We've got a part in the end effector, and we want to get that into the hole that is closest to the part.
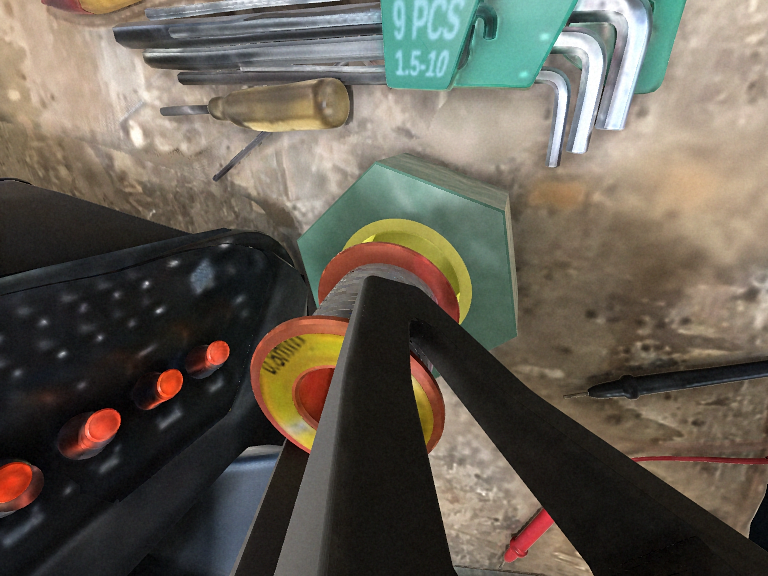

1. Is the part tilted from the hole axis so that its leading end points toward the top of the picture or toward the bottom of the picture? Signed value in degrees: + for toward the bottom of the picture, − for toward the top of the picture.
-6
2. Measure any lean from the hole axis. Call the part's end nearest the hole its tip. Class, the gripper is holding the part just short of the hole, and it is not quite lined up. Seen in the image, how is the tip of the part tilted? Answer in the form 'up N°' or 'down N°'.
up 6°
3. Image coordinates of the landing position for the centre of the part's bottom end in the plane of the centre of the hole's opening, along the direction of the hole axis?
(412, 271)
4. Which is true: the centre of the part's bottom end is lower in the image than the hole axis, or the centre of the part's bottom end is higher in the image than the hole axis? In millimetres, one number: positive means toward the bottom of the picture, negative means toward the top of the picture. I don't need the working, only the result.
-7.5
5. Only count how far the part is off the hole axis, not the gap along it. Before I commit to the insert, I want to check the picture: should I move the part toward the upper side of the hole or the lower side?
Move it toward the lower side in the picture.
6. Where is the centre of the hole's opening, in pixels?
(401, 286)
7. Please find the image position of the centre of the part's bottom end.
(387, 306)
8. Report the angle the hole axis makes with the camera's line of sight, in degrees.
29
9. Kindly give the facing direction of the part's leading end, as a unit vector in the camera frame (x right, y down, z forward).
[0.25, -0.49, 0.83]
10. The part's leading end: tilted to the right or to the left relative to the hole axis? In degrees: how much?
4° left
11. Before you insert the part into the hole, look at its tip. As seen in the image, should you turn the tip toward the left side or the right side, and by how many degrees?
The right side, 4 degrees
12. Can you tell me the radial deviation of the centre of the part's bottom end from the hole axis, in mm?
8.8
